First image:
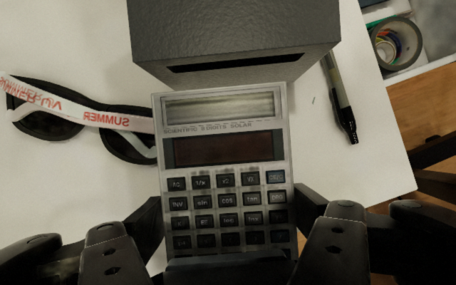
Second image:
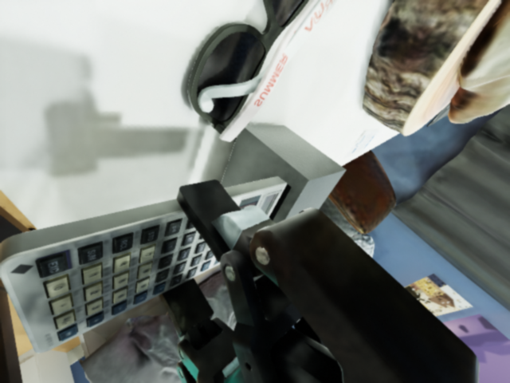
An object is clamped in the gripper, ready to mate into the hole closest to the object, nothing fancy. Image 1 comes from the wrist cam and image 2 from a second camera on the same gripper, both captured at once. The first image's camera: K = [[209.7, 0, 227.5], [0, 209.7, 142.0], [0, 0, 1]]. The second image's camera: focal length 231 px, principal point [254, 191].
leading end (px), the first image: [218, 89]
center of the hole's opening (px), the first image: [234, 63]
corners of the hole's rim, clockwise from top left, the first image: [165, 66], [305, 52], [297, 61], [173, 73]
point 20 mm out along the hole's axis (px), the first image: [237, 100]
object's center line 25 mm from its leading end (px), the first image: [222, 135]
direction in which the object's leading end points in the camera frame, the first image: [-0.08, -1.00, -0.04]
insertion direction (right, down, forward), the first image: [-0.09, -1.00, -0.04]
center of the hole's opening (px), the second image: [267, 215]
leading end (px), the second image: [263, 215]
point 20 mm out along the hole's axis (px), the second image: [250, 222]
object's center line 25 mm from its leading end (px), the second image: [239, 224]
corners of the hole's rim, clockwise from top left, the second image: [279, 176], [291, 187], [256, 248], [247, 238]
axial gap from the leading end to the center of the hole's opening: 13.7 mm
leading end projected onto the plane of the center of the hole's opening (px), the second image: [275, 210]
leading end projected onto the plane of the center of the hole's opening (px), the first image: [216, 63]
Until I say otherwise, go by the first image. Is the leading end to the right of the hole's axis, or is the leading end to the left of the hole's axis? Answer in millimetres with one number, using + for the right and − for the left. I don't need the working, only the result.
-10.0
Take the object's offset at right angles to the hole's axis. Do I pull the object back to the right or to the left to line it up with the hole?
right
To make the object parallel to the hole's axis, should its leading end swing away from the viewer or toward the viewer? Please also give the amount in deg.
0°
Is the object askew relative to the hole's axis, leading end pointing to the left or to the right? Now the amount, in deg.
0°
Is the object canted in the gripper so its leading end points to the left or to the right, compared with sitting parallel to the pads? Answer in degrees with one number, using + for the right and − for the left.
0
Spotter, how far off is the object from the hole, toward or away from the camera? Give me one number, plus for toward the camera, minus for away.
+3.8 mm
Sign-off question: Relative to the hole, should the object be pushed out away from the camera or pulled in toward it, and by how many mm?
Out away from the camera, 3.8 mm
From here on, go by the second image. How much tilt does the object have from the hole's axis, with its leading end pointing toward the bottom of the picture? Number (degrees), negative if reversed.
0
